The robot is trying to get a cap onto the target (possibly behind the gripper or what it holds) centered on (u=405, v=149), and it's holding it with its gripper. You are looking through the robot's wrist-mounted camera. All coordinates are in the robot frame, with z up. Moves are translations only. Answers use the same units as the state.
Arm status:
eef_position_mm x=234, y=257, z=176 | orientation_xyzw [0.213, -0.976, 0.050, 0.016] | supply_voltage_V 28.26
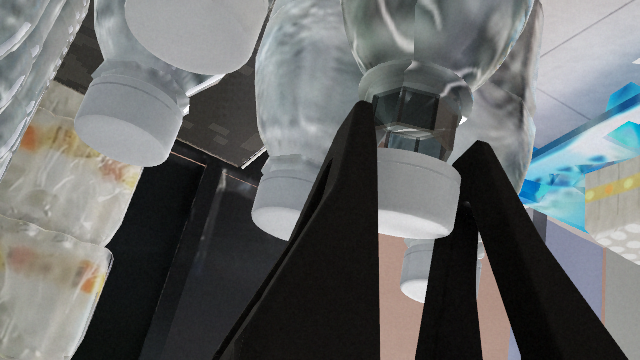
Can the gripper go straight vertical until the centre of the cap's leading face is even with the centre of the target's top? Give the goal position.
x=234, y=257, z=169
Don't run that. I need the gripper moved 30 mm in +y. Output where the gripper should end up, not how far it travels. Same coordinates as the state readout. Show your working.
Now at x=234, y=257, z=176
Move by x=0, y=30, z=0
x: 234 + 0 = 234
y: 257 + 30 = 287
z: 176 + 0 = 176
Answer: x=234, y=287, z=176
